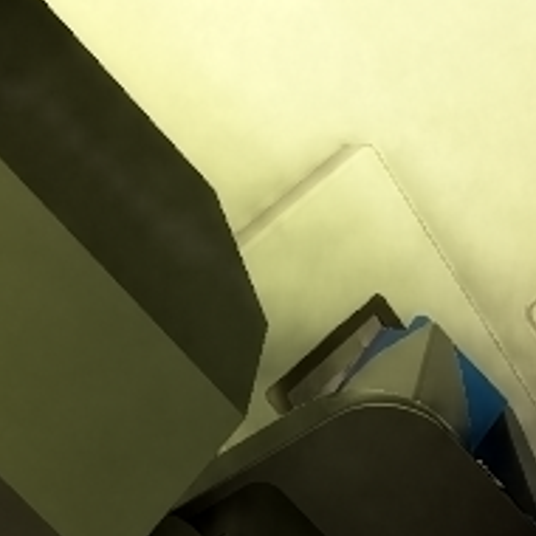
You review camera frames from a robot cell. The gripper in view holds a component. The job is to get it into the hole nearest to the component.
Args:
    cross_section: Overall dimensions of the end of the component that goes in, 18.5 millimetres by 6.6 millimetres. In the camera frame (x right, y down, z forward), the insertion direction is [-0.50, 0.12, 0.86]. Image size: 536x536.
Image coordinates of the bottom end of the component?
(358, 394)
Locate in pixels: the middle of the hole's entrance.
(345, 372)
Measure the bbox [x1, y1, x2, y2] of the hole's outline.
[285, 312, 402, 435]
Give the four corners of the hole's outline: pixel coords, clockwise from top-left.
(285, 394), (376, 312), (402, 351), (312, 435)
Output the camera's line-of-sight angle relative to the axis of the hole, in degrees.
30°
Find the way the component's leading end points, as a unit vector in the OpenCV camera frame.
[-0.50, 0.12, 0.86]
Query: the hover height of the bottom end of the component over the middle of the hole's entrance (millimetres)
13.0 mm
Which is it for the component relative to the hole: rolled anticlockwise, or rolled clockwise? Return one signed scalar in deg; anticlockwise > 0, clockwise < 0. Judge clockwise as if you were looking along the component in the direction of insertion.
12
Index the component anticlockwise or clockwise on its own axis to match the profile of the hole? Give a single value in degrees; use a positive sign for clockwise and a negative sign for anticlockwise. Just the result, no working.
12
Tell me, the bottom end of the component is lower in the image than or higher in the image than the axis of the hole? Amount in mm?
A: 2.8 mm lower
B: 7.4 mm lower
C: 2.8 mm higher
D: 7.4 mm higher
A
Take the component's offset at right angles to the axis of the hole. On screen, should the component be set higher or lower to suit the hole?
higher
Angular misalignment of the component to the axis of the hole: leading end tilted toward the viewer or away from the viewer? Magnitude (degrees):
0°
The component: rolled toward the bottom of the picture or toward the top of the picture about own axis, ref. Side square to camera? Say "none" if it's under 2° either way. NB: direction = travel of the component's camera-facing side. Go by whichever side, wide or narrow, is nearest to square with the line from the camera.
Up
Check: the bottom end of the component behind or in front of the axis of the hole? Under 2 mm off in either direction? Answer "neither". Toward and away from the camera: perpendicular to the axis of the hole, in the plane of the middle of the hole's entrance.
In front
